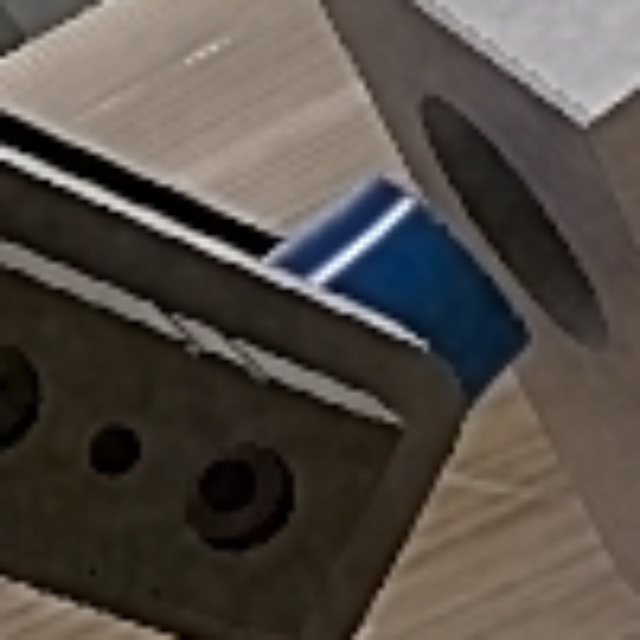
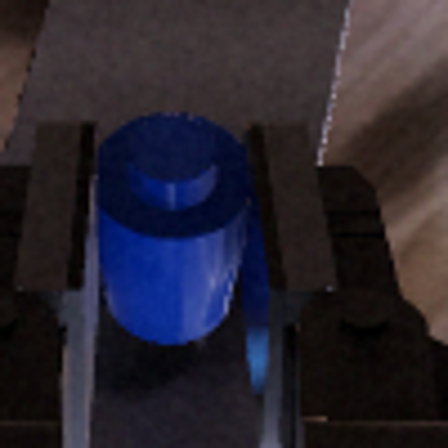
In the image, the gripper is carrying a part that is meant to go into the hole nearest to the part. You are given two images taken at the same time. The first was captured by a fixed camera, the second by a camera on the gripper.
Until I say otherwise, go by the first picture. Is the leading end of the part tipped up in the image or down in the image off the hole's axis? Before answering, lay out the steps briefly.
Leading end at (455, 257)
10 mm back along its center line: (344, 360)
If it were straight, that would be at (334, 345)
The difference has a component of 17.9 px down in the image
At about 15.13 px/mm, that's 17.9 / 15.13 = 1.2 mm
Its back end leans asin(1.2 / 10) = 7° that way, so its leading end points up in the image
Final answer: up
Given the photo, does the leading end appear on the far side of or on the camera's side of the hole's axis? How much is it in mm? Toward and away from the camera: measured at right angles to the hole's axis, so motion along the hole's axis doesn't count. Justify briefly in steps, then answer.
The first picture: leading end at (455, 257), hole at (513, 225)
The second picture: leading end at (168, 292), hole at (127, 317)
Let g be the gap along the axis, d the offset away from the first picture's camera, and s the offset downward in the first picture
s ≈ -0.6 mm
In the first picture it looks 4.3 mm out along the axis: 0.98 g + 0.21 d = 4.3
In the second picture it looks 5.1 mm across the axis (right is positive): 0.9 d - 0.44 s = 5.1
Solving: g = 3.2 mm, d = 5.4 mm
Final answer: 5.4 mm to the far side
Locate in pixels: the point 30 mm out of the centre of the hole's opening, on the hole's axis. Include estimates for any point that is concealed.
(133, 503)
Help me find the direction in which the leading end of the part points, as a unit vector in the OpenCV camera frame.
[0.73, -0.68, -0.01]
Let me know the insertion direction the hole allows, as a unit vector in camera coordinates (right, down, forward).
[0.80, -0.59, 0.06]
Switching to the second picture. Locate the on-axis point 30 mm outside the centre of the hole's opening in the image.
(126, 197)
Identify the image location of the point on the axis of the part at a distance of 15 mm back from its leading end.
(170, 219)
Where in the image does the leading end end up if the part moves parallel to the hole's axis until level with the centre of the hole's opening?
(168, 303)
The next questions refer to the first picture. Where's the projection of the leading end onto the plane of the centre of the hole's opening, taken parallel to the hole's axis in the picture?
(494, 228)
